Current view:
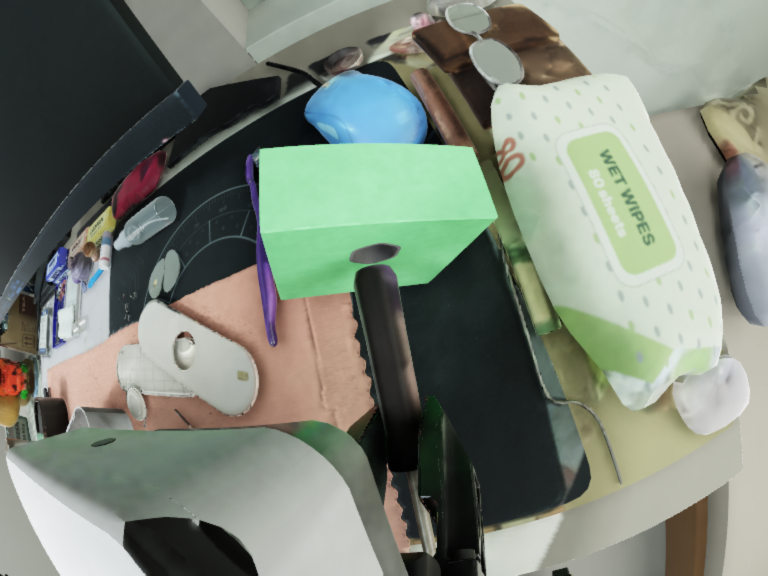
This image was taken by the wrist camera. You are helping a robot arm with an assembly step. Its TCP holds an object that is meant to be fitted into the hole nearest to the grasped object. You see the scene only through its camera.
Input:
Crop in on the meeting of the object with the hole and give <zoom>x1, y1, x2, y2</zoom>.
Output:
<zoom>250, 190, 520, 460</zoom>
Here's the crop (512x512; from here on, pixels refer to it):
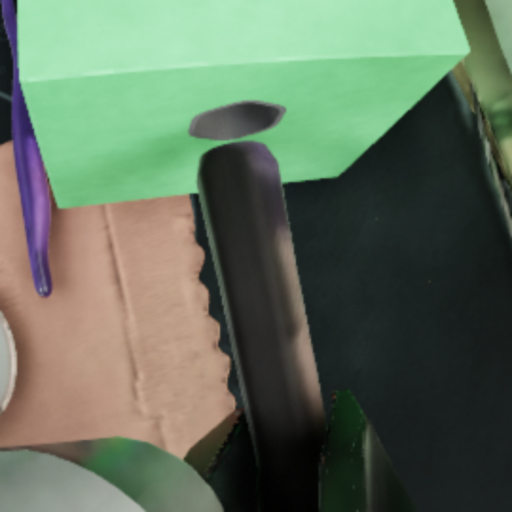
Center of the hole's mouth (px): [236, 121]
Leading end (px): [232, 149]
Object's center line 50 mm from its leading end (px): [275, 365]
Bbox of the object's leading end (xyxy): [198, 134, 266, 162]
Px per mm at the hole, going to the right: 4.3
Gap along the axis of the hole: 7 mm
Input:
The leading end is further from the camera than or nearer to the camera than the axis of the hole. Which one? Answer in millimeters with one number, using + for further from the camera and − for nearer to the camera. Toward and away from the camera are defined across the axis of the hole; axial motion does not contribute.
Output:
0
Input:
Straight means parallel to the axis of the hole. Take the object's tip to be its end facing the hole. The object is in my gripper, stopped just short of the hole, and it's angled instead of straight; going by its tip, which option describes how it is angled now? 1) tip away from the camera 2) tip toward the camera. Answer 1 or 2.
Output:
1
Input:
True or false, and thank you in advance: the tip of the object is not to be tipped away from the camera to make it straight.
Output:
True
